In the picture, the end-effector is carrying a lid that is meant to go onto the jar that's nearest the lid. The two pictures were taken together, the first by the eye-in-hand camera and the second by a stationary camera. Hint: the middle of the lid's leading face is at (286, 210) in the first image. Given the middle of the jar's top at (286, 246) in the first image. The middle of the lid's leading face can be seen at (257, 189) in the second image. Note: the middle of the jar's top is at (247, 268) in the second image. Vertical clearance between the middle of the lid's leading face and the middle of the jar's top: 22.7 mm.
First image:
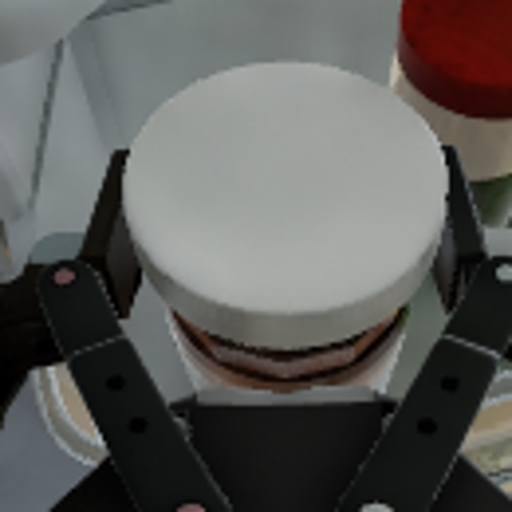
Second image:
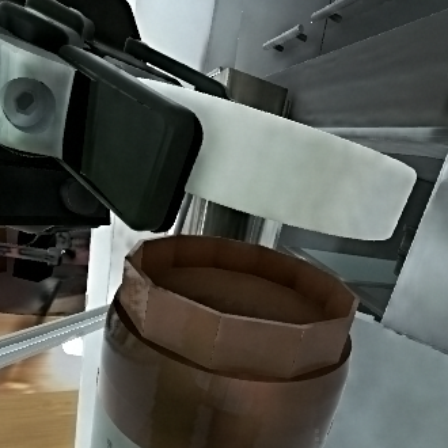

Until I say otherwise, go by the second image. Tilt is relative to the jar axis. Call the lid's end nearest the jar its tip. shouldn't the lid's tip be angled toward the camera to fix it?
yes
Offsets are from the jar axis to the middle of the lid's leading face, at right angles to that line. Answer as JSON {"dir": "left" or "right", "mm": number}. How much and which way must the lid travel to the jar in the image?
{"dir": "right", "mm": 2.3}
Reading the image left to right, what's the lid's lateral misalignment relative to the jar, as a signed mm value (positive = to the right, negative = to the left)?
-2.3 mm
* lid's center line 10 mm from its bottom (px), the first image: (285, 184)
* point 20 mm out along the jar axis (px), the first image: (285, 207)
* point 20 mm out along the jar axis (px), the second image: (263, 201)
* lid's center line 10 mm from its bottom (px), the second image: (268, 152)
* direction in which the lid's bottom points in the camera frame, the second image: [-0.29, 0.89, 0.35]
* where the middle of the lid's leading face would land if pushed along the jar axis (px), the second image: (240, 265)
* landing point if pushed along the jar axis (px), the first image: (287, 254)
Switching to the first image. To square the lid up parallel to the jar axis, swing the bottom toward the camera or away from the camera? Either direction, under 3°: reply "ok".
away
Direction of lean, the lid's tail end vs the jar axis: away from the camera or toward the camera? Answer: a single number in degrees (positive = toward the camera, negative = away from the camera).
-4
